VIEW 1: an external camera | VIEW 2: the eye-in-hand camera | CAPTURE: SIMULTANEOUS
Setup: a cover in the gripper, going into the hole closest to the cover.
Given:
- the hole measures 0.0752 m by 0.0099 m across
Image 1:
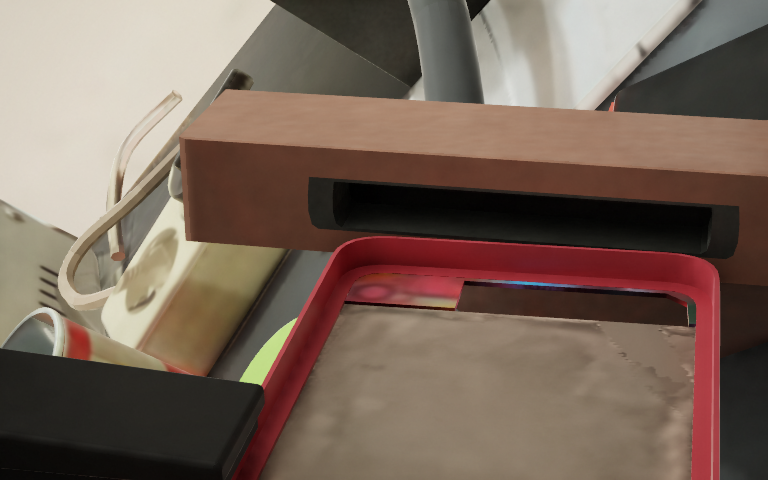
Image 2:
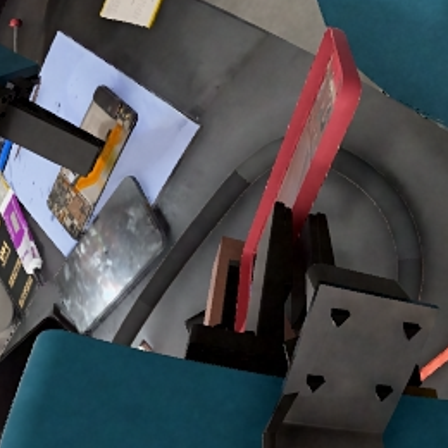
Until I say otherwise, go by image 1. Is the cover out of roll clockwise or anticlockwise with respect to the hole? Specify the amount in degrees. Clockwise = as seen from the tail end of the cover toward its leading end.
anticlockwise, 0.6°
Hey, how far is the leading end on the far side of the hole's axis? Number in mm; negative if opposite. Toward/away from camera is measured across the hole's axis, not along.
3.4
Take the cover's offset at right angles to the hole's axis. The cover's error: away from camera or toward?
Away from the camera.
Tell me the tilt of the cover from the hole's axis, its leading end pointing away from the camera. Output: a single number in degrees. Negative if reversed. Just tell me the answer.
-0.4
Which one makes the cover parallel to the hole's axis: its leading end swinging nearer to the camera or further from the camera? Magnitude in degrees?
further, 0.4°
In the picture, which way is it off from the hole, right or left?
right
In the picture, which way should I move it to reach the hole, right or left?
left
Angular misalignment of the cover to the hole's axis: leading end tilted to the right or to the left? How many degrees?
left, 1.2°
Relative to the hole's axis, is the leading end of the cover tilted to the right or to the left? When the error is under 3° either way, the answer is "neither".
neither
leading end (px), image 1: (527,260)
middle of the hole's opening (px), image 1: (517,217)
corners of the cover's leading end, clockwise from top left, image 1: (365,234), (696,253), (693,287), (366,267)
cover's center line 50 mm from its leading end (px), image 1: (493,385)
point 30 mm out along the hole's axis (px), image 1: (495,279)
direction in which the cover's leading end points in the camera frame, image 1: [0.19, -0.40, 0.90]
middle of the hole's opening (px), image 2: (231,313)
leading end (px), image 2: (243,299)
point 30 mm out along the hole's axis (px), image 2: (243,279)
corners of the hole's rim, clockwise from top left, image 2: (229,264), (244,268), (234,370), (216,366)
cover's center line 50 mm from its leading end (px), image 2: (268,236)
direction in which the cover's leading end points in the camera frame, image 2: [-0.33, 0.72, 0.61]
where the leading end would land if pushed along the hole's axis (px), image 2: (239,310)
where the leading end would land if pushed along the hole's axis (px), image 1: (533,239)
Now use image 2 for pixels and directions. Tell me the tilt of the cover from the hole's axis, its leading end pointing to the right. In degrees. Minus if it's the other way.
-0.5
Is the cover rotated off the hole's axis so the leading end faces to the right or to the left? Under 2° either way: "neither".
neither
